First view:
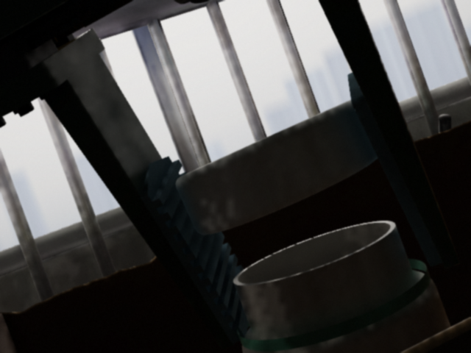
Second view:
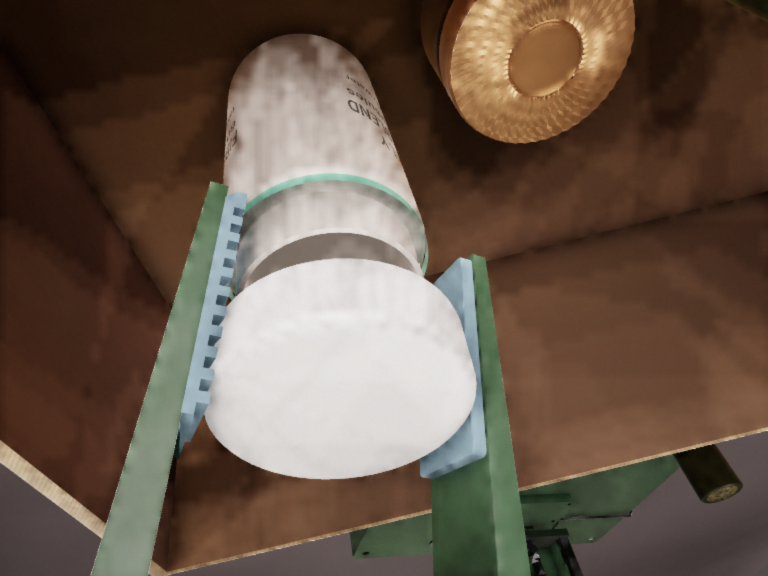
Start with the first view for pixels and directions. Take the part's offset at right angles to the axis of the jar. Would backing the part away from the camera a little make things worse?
Yes
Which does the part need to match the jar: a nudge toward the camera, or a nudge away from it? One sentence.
It needs a nudge toward the camera.
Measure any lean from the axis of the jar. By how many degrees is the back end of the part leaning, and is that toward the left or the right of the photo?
4°, toward the left.
